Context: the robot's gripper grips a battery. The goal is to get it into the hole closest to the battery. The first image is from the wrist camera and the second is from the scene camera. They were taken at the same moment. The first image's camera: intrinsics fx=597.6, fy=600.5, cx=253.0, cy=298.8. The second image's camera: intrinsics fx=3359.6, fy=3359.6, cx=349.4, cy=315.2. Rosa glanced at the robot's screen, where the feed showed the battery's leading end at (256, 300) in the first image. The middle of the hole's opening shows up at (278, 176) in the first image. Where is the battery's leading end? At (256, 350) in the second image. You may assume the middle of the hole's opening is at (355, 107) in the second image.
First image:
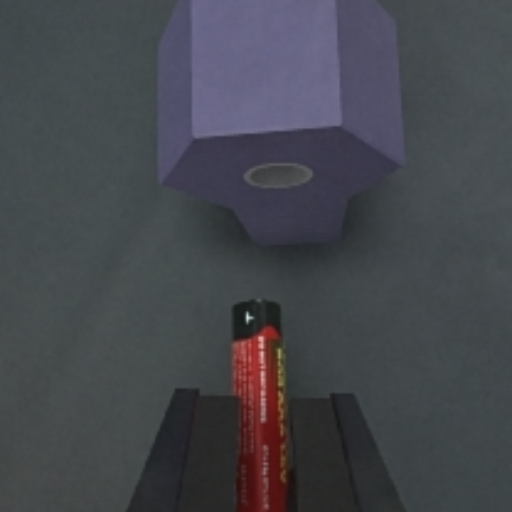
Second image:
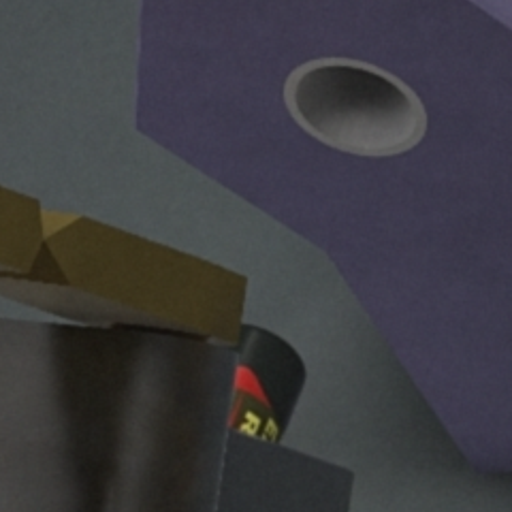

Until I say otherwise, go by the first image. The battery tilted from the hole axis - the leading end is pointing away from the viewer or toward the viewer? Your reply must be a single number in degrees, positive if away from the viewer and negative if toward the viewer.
5

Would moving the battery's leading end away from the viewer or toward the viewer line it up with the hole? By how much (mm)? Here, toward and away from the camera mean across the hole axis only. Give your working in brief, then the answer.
The first image: leading end at (256, 300), hole at (278, 176)
The second image: leading end at (256, 350), hole at (355, 107)
Let g be the gap along the axis, d the offset away from the first image's camera, and s the offset to the right in the first image
s ≈ -5.1 mm
In the first image it looks 24.3 mm out along the axis: 0.94 g + 0.34 d + 0.01 s = 24.3
In the second image it looks -1.3 mm across the axis (right is positive): 0.51 d + 0.86 s = -1.3
Solving: g = 23.7 mm, d = 6.1 mm
Final answer: Toward, 6.1 mm

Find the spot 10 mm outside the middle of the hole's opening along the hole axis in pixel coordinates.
(280, 225)

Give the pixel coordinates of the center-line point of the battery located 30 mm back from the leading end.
(260, 455)

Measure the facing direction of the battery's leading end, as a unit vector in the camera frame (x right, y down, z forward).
[-0.02, -0.97, 0.24]

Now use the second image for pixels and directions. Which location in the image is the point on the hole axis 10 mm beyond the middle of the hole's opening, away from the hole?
(326, 190)

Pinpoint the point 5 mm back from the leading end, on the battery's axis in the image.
(239, 391)

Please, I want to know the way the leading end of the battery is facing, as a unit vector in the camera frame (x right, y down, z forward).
[0.29, -0.73, 0.63]

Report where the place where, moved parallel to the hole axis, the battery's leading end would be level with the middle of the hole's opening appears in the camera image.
(325, 151)

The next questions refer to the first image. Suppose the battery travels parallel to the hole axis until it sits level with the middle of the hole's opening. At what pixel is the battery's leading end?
(253, 187)
